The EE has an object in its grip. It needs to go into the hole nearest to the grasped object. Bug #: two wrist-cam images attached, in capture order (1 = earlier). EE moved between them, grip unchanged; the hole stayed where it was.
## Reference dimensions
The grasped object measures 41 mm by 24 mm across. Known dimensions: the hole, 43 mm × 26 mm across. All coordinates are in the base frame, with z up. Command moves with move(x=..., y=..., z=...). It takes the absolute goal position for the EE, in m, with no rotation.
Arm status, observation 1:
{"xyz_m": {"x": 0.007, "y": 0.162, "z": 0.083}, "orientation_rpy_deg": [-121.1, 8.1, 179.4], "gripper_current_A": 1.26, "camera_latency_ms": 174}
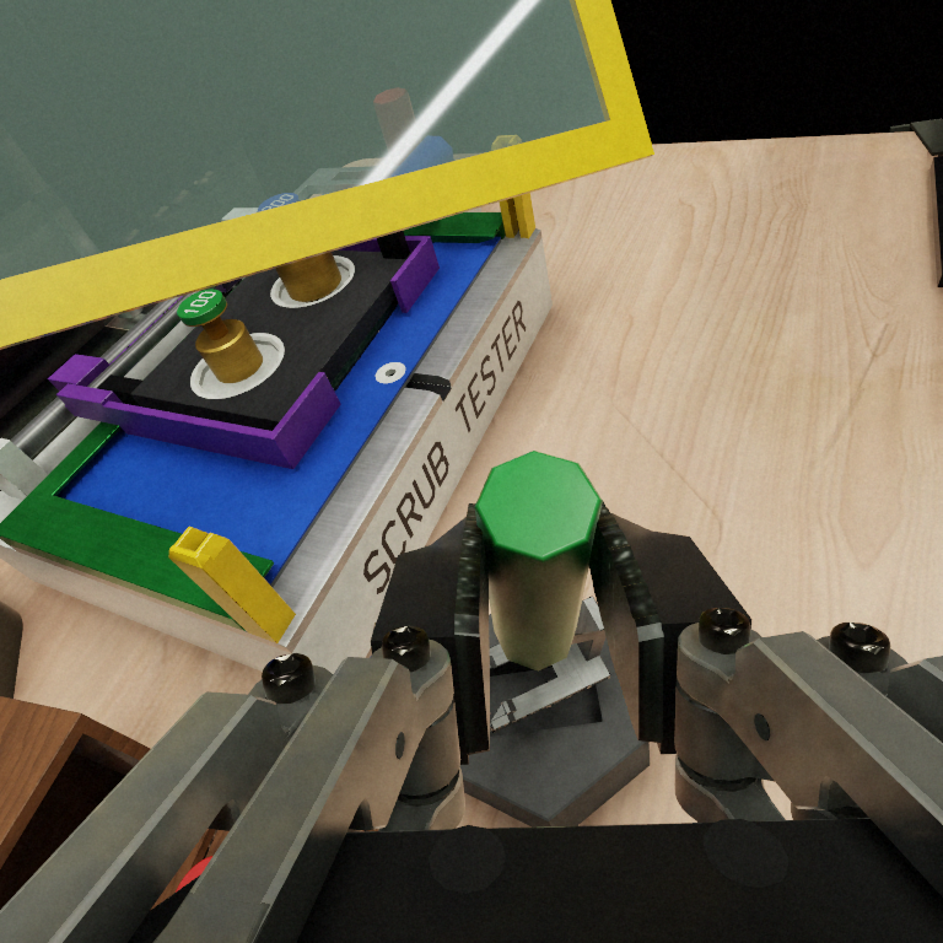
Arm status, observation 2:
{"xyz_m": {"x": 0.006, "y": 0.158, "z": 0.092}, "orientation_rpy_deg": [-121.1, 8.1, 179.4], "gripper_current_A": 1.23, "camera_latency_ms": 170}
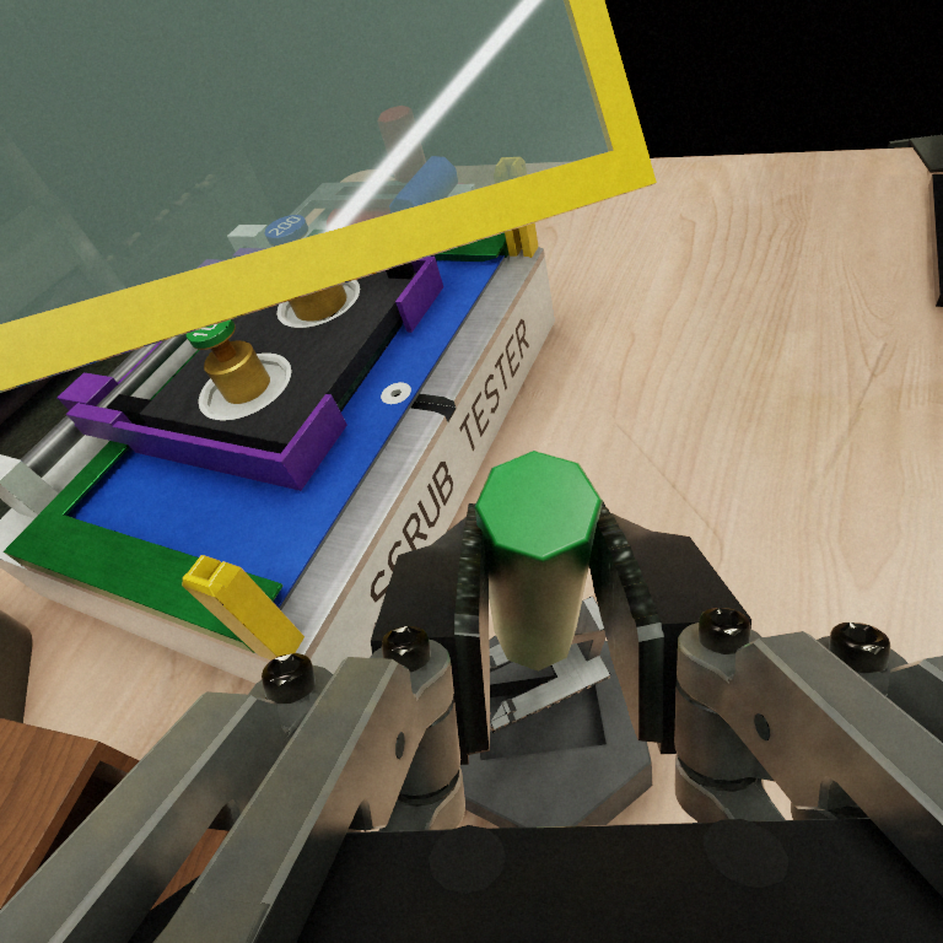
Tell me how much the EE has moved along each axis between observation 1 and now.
{"x": -0.001, "y": -0.004, "z": 0.009}

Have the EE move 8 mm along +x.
move(x=0.014, y=0.158, z=0.092)
